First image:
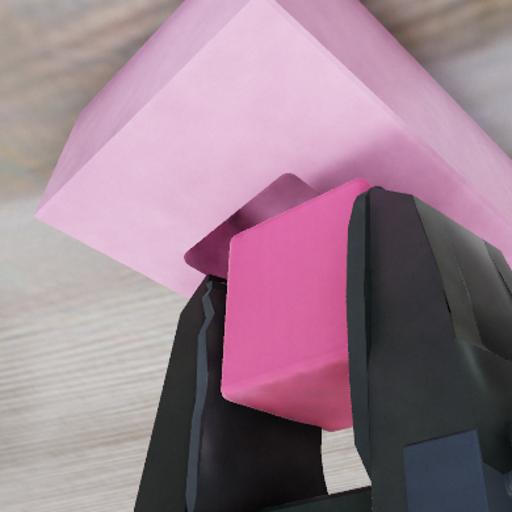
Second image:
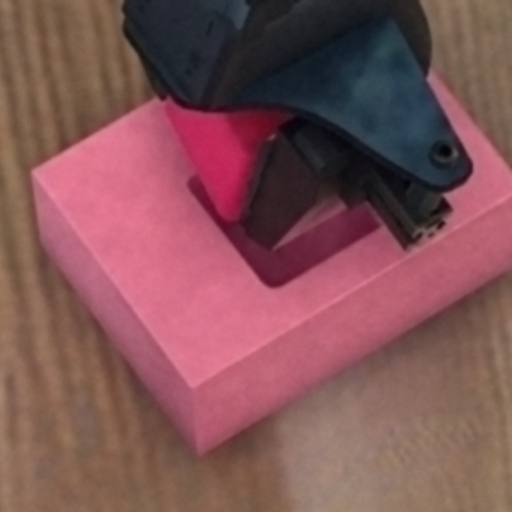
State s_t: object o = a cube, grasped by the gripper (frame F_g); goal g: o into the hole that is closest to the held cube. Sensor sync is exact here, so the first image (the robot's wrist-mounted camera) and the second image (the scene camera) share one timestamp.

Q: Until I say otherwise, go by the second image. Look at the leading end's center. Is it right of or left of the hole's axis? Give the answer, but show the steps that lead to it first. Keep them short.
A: Leading end at [256, 143], hole at [292, 198]
Gap along the axis ≈ 4.3 mm
Pushed straight in, it lands at [257, 153]
Its miss has a component of 32.8 px left
Scale that way ≈ 4.82 px/mm
Offset = 32.8 / 4.82 = 6.8 mm
Final answer: left

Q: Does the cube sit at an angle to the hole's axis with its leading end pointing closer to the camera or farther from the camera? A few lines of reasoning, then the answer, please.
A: Leading end at [256, 143]
10 mm back along its center line: [265, 121]
If it were straight, that would be at [255, 120]
The difference has a component of 1.6 px closer to the camera
At about 4.24 px/mm, that's 1.6 / 4.24 = 0.4 mm
Its tail end leans asin(0.4 / 10) = 2° that way, so its leading end points farther from the camera
Final answer: farther

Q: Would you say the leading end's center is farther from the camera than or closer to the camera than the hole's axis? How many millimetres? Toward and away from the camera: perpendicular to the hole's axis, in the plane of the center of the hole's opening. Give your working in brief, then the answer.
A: The second image: leading end at [256, 143], hole at [292, 198]
The first image: leading end at [340, 241], hole at [292, 258]
Let g be the gap along the axis, d the offset away from the second image's camera, and s the offset to the right in the second image
s ≈ -6.8 mm
In the second image it looks 11.6 mm out along the axis: 0.48 g + 0.88 d + 0.01 s = 11.6
In the first image it looks -3.0 mm out along the axis: 0.75 g - 0.18 d + 0.64 s = -3.0
Solving: g = 4.4 mm, d = 10.9 mm
Final answer: 10.9 mm farther

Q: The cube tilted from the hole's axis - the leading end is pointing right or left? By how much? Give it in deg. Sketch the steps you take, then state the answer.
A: Leading end at [256, 143]
10 mm back along its center line: [265, 121]
If it were straight, that would be at [255, 120]
The difference has a component of 10.0 px right
At about 4.86 px/mm, that's 10.0 / 4.86 = 2.1 mm
Its tail end leans asin(2.1 / 10) = 12° that way, so its leading end points left
Final answer: 12 deg left

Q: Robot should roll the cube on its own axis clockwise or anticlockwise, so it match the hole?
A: anticlockwise

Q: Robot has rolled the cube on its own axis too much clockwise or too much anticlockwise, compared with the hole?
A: clockwise

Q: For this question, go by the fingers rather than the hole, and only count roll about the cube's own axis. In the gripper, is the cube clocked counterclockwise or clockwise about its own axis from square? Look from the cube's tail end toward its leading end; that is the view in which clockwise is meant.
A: clockwise
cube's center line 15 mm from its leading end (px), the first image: [344, 317]
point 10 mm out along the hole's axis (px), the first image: [292, 298]
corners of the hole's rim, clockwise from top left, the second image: [183, 181], [315, 103], [401, 214], [268, 294]
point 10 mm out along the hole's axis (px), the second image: [291, 174]
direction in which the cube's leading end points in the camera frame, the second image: [-0.14, 0.41, 0.90]
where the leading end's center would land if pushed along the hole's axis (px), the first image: [338, 225]
